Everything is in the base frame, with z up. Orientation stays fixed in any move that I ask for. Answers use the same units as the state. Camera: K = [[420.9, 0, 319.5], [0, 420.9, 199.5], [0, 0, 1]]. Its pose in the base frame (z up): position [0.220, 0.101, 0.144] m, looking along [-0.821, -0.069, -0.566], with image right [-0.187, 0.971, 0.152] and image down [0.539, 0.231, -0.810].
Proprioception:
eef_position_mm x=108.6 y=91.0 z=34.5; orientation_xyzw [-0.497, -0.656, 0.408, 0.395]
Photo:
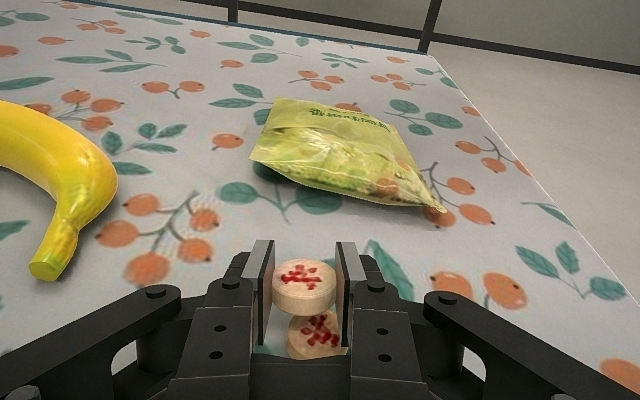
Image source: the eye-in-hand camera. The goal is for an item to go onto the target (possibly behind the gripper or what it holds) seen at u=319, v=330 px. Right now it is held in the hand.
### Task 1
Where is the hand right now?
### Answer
x=108.6 y=91.0 z=34.5

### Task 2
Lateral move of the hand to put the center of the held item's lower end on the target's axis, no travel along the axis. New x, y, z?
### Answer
x=110.4 y=99.6 z=34.5
